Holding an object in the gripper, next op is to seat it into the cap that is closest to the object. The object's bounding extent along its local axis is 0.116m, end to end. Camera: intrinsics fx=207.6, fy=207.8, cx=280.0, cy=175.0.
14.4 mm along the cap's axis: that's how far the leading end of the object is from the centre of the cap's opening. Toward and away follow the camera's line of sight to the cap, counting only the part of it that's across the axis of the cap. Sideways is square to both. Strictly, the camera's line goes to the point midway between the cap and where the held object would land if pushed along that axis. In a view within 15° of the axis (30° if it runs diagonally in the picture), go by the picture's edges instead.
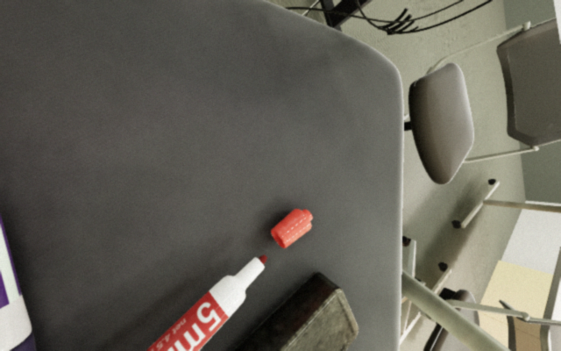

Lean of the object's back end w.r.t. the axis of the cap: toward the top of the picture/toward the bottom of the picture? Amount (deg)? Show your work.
Leading end at (265, 256)
50 mm back along its center line: (194, 329)
If it were straight, that would be at (189, 320)
The difference has a component of 9.6 px toward the bottom of the picture
At about 2.08 px/mm, that's 9.6 / 2.08 = 4.6 mm
Its back end leans asin(4.6 / 50) = 5° that way, so its leading end points toward the top of the picture
So: down, 5 degrees
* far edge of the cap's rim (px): (275, 240)
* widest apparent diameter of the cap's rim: 20 px
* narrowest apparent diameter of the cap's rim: 5 px
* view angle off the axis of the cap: 75 degrees
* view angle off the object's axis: 77 degrees
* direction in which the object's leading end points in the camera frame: [0.68, -0.54, 0.50]
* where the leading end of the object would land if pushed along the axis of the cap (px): (283, 241)
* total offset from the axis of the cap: 7.6 mm
